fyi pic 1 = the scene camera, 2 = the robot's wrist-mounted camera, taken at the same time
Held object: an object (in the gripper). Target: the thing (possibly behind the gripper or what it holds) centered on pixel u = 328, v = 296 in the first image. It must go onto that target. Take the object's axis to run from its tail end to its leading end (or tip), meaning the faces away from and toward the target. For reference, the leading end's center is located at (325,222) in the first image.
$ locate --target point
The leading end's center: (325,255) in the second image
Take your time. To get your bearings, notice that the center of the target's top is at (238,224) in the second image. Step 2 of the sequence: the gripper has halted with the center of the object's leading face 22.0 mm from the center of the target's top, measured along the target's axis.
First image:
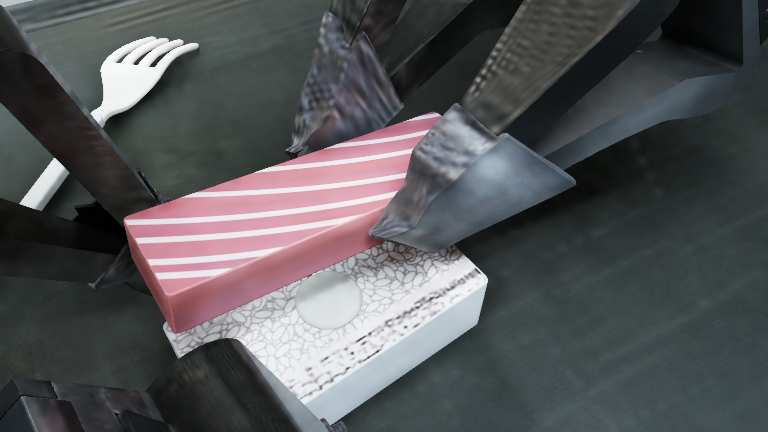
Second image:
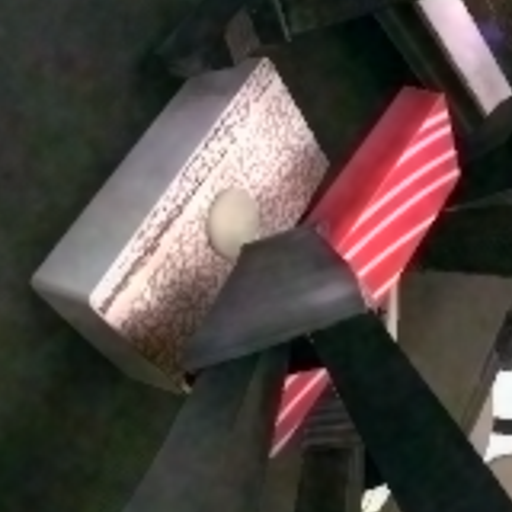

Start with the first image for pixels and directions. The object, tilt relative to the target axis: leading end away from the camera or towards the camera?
towards
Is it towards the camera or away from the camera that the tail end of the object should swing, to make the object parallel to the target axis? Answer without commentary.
towards
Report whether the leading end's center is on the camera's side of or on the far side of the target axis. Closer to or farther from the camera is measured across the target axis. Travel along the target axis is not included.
far side
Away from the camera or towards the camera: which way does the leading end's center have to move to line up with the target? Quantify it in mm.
4.4 mm towards
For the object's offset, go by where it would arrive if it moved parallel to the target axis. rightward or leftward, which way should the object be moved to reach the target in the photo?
leftward
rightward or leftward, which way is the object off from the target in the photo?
rightward
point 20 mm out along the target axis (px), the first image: (323,245)
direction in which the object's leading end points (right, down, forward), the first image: [-0.02, 0.78, 0.62]
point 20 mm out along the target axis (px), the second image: (315,232)
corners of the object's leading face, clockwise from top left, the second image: (404,83), (424,164), (233,439), (180,377)
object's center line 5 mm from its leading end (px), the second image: (346,262)
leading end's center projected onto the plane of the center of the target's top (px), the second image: (239,244)
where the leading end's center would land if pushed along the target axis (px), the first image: (330,280)
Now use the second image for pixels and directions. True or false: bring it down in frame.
False
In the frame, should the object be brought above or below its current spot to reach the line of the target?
Above
